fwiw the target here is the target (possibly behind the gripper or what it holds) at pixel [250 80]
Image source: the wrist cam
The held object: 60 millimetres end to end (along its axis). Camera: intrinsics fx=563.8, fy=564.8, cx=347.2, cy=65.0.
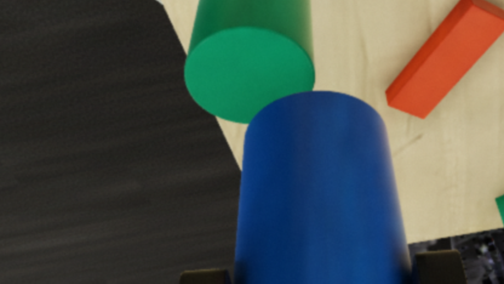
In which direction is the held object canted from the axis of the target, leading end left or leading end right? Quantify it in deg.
0 degrees
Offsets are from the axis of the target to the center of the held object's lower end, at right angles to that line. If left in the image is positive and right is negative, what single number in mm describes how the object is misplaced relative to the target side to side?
-14.2 mm
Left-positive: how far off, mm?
-14.2 mm
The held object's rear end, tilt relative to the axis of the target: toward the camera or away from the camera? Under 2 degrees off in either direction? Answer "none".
none
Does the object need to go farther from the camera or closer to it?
Closer to the camera, by 0.7 mm.
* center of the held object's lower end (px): (316, 140)
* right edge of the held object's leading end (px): (386, 140)
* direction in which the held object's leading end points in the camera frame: [-0.08, -0.65, 0.75]
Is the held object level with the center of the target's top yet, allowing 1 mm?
no
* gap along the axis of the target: 18.0 mm
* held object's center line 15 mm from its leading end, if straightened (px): (320, 201)
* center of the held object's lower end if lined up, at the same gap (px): (246, 139)
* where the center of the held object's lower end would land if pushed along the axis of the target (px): (313, 82)
